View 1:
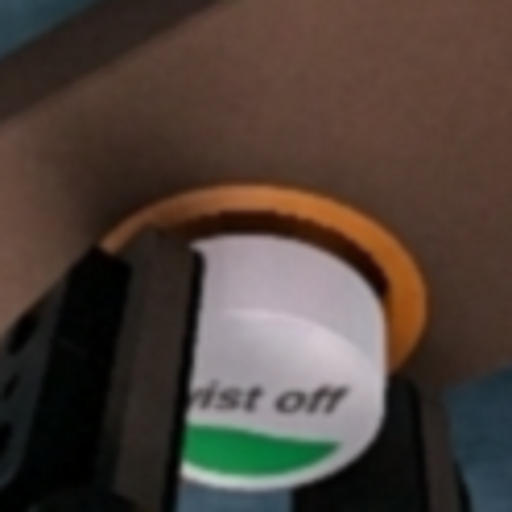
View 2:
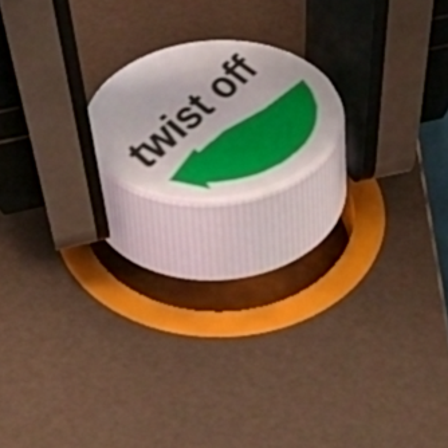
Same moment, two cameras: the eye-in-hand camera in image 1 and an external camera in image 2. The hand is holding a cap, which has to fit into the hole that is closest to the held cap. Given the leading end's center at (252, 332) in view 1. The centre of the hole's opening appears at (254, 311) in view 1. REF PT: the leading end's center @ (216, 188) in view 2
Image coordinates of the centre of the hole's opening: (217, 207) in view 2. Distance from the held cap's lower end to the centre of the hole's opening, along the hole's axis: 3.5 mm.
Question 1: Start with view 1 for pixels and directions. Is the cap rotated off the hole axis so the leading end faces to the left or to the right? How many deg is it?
0°

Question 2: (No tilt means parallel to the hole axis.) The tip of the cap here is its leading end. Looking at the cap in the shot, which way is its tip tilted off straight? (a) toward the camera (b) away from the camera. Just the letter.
b

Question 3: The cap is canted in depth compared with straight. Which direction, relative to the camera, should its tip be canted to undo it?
Toward the camera
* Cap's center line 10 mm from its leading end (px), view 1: (248, 394)
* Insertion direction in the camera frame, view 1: [0.02, -0.68, 0.74]
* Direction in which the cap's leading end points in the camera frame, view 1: [0.01, -0.64, 0.77]
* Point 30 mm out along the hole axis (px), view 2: (215, 18)
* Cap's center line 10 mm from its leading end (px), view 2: (212, 128)
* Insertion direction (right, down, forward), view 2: [0.05, 0.68, 0.73]
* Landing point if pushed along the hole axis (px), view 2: (217, 207)
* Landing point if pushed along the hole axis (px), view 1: (254, 310)

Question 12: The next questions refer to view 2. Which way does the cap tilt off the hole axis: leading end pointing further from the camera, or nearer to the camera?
Nearer
